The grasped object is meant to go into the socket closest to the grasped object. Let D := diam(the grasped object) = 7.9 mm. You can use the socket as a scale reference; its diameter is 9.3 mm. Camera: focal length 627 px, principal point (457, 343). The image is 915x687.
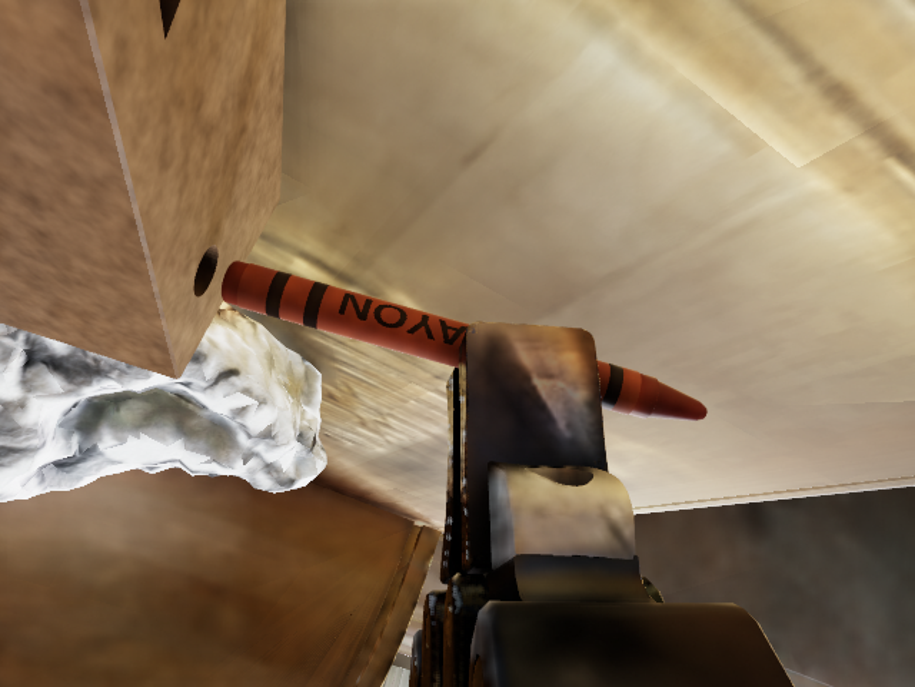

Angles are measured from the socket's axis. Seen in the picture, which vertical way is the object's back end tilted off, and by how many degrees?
Up, 3.2°
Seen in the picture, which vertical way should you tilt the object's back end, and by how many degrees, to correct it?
Down, 3.2°
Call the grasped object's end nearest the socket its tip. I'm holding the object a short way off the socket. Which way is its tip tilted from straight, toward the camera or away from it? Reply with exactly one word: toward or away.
away
